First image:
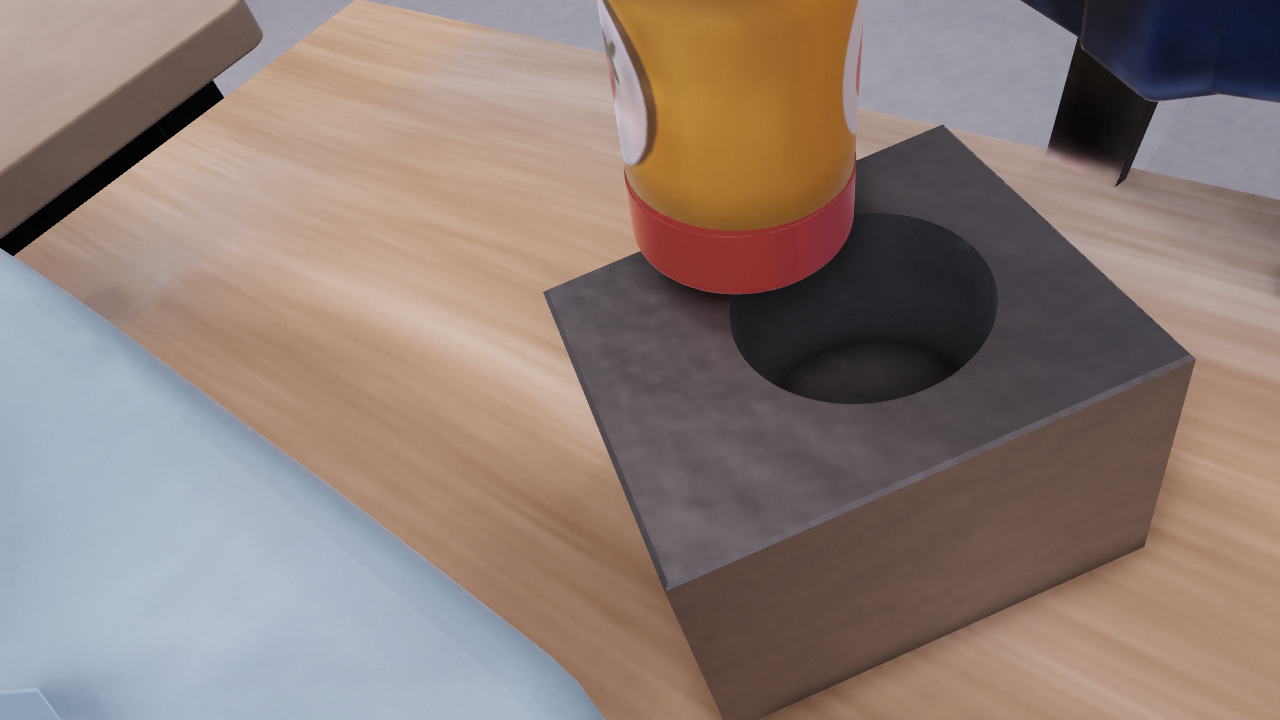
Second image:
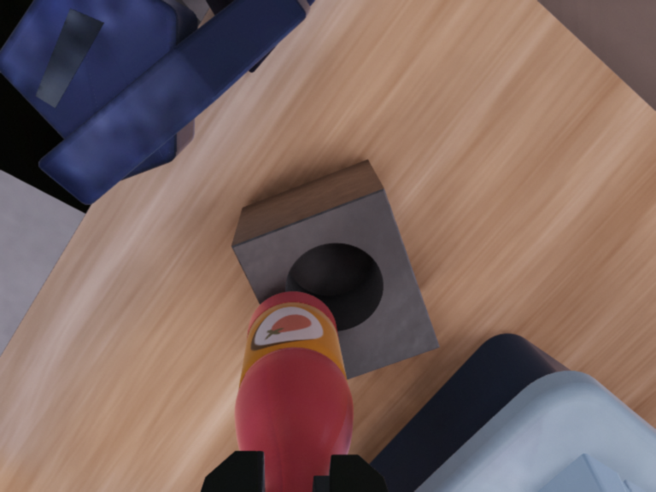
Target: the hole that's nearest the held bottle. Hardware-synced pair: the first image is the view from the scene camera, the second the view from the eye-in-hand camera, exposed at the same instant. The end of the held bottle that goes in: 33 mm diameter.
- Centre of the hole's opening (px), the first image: [858, 300]
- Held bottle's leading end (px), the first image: [741, 221]
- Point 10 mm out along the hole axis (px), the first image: [853, 248]
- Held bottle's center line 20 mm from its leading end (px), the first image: [735, 110]
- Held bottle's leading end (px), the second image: [292, 331]
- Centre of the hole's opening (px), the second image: [334, 288]
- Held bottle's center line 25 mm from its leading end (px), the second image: [293, 362]
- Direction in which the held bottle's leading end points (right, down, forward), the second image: [-0.07, -0.26, 0.96]
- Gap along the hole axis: 4.0 mm
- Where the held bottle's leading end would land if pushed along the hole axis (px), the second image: [292, 325]
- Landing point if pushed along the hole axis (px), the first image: [746, 241]

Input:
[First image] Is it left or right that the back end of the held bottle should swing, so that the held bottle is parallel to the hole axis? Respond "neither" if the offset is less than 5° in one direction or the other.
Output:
Left

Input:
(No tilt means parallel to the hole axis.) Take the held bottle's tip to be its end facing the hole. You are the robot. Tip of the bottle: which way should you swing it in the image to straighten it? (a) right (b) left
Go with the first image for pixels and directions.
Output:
a

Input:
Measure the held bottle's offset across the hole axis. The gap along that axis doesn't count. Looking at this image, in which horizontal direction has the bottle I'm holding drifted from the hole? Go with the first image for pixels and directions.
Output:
To the left.

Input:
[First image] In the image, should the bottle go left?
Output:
No

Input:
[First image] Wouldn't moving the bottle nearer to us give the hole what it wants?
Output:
Yes

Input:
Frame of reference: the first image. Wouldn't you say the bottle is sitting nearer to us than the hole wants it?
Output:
No

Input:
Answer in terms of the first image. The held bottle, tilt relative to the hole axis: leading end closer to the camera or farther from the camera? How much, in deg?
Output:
1° farther
